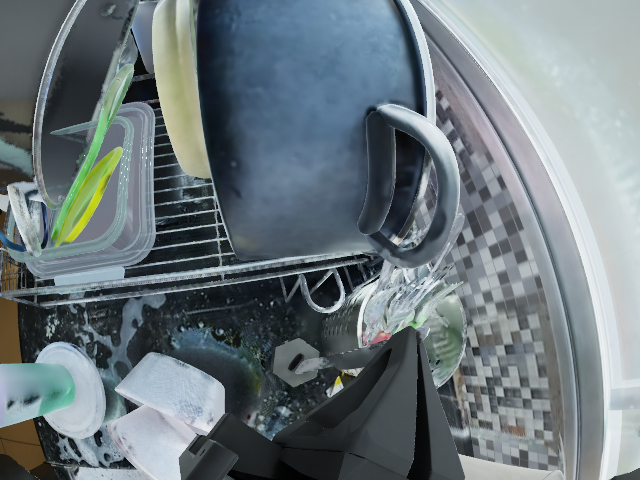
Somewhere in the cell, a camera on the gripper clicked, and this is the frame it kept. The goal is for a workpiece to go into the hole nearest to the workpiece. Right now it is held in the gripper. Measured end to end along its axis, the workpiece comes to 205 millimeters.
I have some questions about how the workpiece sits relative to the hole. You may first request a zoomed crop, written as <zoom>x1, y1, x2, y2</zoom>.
<zoom>250, 330, 350, 430</zoom>
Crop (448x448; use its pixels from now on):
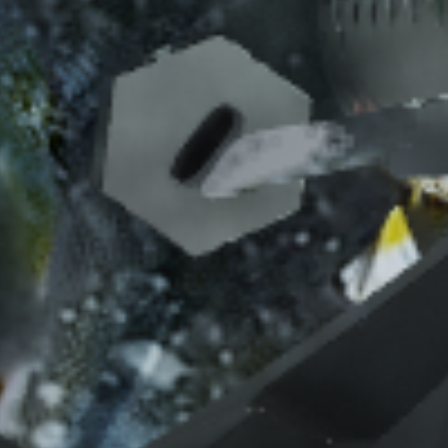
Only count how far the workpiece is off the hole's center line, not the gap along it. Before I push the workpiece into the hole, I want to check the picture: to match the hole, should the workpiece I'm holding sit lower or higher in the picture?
higher
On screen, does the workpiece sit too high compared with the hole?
No
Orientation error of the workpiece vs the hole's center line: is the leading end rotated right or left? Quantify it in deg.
left, 5 deg
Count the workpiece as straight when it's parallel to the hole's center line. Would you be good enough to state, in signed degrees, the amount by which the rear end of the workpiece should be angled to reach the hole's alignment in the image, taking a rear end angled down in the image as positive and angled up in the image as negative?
+8°
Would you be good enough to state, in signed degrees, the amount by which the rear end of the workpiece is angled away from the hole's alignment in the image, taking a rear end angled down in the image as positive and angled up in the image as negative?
-8°
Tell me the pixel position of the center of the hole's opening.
(207, 145)
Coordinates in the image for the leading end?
(218, 168)
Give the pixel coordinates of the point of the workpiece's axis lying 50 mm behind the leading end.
(283, 157)
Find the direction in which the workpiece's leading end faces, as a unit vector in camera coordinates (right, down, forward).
[-0.33, 0.46, 0.83]
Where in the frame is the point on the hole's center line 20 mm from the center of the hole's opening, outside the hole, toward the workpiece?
(222, 153)
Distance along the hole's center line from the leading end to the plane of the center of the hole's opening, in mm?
Unclear from nearly end-on: about 0 to 26 mm. A look from the side would settle it.
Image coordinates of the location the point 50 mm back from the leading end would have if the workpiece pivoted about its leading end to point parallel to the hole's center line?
(262, 192)
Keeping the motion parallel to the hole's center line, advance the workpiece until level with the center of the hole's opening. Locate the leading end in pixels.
(216, 166)
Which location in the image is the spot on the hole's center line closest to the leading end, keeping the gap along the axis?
(209, 147)
